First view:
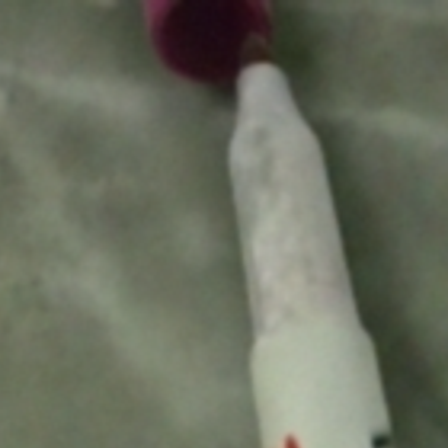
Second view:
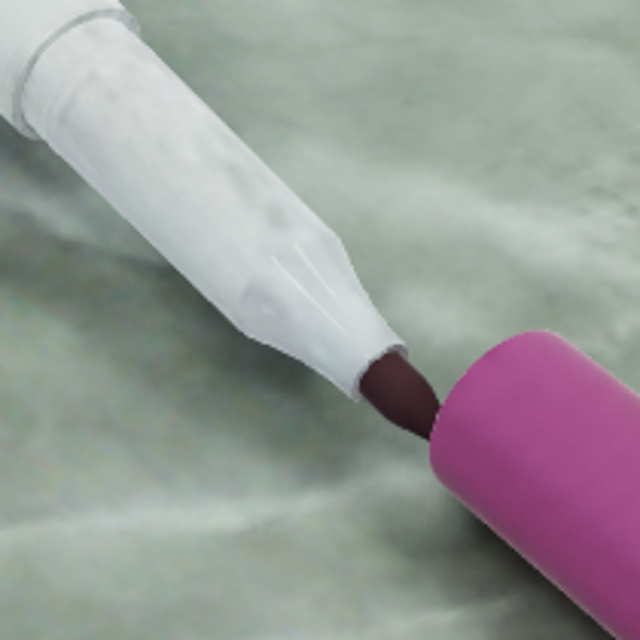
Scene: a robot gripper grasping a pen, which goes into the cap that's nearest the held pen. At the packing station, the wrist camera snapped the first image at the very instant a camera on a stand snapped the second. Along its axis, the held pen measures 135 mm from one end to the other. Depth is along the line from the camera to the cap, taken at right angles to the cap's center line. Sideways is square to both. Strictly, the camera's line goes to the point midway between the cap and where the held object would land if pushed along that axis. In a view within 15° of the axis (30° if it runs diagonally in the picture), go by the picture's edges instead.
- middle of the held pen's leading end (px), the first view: (253, 38)
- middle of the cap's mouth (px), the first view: (212, 37)
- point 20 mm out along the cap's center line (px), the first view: (251, 234)
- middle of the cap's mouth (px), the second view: (500, 410)
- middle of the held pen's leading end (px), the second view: (443, 435)
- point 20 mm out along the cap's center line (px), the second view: (285, 233)
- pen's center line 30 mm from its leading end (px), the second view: (126, 123)
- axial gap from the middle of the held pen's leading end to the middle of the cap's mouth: 0.9 mm
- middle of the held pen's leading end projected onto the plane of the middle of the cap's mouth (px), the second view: (453, 444)
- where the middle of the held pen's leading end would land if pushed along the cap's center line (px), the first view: (251, 30)

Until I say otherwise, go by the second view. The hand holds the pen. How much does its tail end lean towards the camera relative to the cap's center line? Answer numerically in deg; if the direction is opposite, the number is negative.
+7

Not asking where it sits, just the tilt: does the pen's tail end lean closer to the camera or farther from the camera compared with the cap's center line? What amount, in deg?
closer, 7°

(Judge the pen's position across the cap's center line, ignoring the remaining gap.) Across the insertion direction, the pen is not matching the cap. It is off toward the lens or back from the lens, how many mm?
Toward the lens, 1.5 mm.

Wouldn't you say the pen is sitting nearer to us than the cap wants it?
Yes

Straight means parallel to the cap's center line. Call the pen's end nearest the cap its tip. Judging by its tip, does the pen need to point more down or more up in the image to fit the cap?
up
